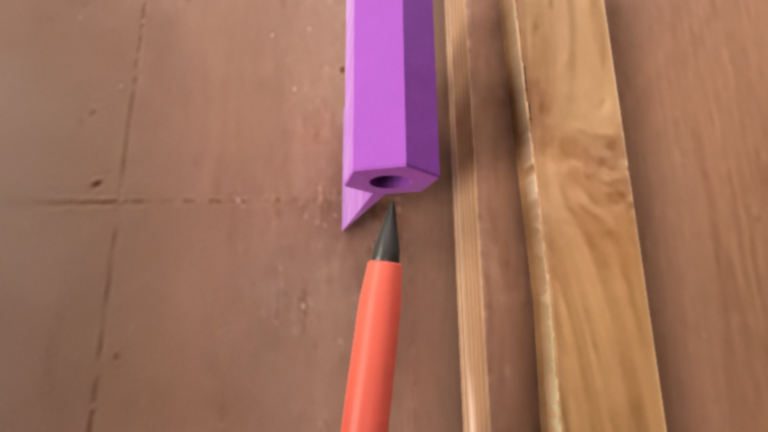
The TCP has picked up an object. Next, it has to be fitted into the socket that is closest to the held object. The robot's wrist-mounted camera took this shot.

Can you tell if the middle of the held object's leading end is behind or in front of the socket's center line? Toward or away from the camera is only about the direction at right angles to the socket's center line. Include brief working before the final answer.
Leading end at (392, 200), socket at (390, 182)
Gap along the axis ≈ 5.0 mm
Pushed straight in, it lands at (392, 178)
Its miss has a component of 3.3 px toward the viewer
Scale that way ≈ 1.35 px/mm
Offset = 3.3 / 1.35 = 2.4 mm
Final answer: in front
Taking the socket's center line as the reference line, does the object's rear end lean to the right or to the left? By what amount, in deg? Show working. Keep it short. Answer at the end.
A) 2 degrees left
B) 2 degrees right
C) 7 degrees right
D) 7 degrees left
Leading end at (392, 200)
30 mm back along its center line: (375, 343)
If it were straight, that would be at (394, 344)
The difference has a component of 19.3 px to the left
At about 4.95 px/mm, that's 19.3 / 4.95 = 3.9 mm
Its rear end leans asin(3.9 / 30) = 7° that way, so its leading end points to the right
Final answer: D
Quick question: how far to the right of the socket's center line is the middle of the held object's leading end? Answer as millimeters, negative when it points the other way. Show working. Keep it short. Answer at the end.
Leading end at (392, 200), socket at (390, 182)
Gap along the axis ≈ 5.0 mm
Pushed straight in, it lands at (392, 178)
Its miss has a component of 2.0 px to the right
Scale that way ≈ 4.45 px/mm
Offset = 2.0 / 4.45 = 0.4 mm
Final answer: +0.4
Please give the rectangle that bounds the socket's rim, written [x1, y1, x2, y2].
[369, 175, 411, 188]
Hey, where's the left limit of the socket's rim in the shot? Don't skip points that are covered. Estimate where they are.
(369, 182)
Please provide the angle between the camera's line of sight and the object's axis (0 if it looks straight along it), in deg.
75
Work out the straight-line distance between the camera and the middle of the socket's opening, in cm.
8.8 cm
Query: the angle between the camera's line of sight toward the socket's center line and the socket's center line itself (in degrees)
73
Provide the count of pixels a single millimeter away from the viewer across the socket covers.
1.3
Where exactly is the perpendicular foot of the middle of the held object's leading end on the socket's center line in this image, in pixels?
(390, 203)
